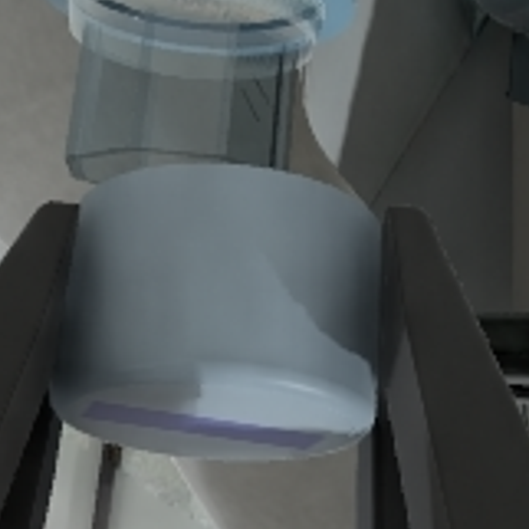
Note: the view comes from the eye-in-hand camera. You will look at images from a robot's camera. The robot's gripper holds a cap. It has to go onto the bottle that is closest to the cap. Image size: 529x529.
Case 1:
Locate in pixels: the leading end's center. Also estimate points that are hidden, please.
(229, 232)
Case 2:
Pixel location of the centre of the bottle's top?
(177, 178)
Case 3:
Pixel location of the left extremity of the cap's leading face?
(74, 218)
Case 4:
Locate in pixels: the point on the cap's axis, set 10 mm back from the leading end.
(220, 339)
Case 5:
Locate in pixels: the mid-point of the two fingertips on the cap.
(229, 241)
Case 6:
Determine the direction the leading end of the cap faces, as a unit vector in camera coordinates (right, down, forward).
[0.04, -0.83, 0.56]
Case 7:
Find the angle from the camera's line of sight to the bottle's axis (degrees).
77.3 degrees
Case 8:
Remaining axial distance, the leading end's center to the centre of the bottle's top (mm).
5.7 mm
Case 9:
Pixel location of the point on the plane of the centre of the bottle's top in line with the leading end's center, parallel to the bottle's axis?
(235, 173)
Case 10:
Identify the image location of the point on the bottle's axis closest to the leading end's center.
(170, 236)
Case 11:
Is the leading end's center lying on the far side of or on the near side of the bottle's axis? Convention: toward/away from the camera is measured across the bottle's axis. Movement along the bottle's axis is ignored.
near side
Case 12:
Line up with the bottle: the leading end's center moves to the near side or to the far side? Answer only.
far side
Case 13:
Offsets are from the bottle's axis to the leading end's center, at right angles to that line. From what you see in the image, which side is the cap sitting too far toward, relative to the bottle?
The right
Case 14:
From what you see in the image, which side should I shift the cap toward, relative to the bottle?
The left
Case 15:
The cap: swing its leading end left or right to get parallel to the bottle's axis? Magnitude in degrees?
left, 0.2 degrees
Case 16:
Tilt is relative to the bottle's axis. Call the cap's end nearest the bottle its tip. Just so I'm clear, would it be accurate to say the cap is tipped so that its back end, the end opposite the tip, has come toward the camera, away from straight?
Yes
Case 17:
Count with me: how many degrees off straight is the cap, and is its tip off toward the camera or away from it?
12.7 degrees, away from the camera.
